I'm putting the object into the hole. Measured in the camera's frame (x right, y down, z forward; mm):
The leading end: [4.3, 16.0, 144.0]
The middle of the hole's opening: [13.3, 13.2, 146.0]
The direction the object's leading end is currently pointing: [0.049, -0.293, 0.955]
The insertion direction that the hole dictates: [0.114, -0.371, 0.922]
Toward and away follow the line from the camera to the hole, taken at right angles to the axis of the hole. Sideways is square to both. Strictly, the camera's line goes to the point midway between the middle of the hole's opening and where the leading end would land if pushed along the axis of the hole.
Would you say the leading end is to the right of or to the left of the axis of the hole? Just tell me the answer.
Left
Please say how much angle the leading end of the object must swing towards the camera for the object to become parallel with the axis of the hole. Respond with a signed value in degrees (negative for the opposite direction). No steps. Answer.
+5
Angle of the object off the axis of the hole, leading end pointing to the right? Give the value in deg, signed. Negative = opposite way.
-3
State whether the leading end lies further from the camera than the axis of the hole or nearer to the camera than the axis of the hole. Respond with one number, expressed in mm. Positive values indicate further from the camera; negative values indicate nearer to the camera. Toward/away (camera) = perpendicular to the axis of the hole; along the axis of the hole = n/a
+2.6
